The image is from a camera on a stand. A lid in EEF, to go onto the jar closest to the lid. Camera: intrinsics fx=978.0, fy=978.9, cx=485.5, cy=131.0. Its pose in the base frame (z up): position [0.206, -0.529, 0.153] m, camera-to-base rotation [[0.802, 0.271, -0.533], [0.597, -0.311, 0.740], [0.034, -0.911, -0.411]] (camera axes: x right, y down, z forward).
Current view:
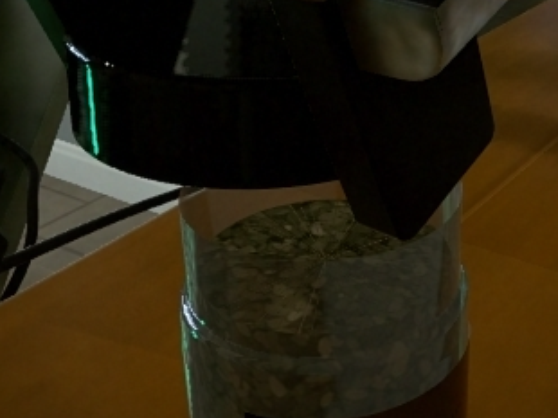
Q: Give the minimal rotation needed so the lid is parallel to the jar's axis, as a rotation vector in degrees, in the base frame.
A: [3, 0, 0]
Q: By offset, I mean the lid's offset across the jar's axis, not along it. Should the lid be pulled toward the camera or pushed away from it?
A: pushed
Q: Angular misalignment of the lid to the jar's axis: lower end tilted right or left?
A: left
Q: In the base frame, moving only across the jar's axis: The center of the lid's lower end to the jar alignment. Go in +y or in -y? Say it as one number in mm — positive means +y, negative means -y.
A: 8
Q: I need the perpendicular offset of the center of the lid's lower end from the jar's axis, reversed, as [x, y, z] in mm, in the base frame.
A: [3.4, 8.2, 0.0]
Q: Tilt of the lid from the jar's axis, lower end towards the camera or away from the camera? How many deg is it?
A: towards, 1.7 degrees
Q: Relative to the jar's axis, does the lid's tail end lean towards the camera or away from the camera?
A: away
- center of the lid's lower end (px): [257, 116]
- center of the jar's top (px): [326, 258]
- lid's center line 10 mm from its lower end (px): [255, 43]
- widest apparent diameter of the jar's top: 259 px
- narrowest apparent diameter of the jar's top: 135 px
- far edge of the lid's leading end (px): [258, 61]
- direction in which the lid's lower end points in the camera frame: [-0.07, 0.92, 0.38]
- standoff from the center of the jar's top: 24 mm
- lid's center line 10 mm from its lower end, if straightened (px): [252, 44]
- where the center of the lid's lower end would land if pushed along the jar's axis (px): [267, 274]
